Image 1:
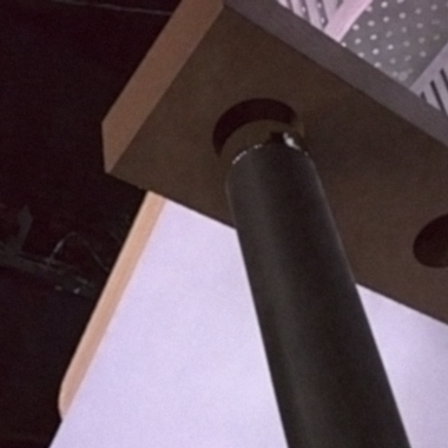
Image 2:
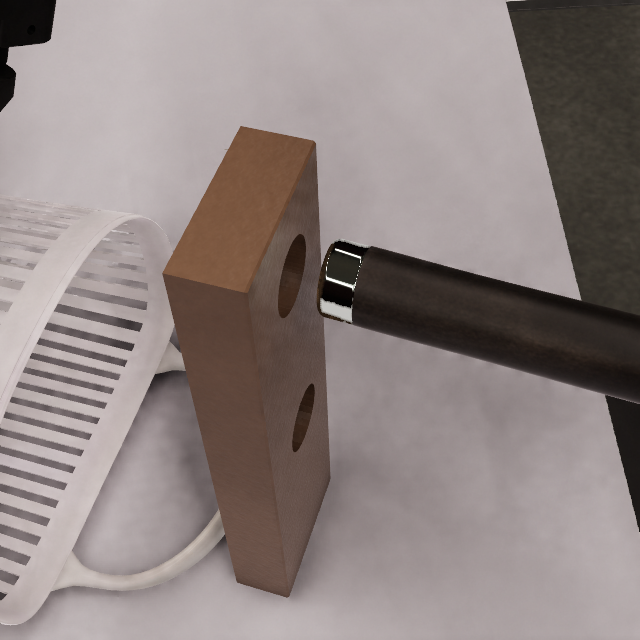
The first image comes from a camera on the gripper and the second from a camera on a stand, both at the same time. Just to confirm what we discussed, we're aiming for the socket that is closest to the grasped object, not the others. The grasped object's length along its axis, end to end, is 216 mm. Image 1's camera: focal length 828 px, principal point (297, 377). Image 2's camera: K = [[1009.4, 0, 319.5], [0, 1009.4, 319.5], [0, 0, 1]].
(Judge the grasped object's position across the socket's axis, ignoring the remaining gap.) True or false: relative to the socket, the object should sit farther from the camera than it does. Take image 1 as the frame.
True
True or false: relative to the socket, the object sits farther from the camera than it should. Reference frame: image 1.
False
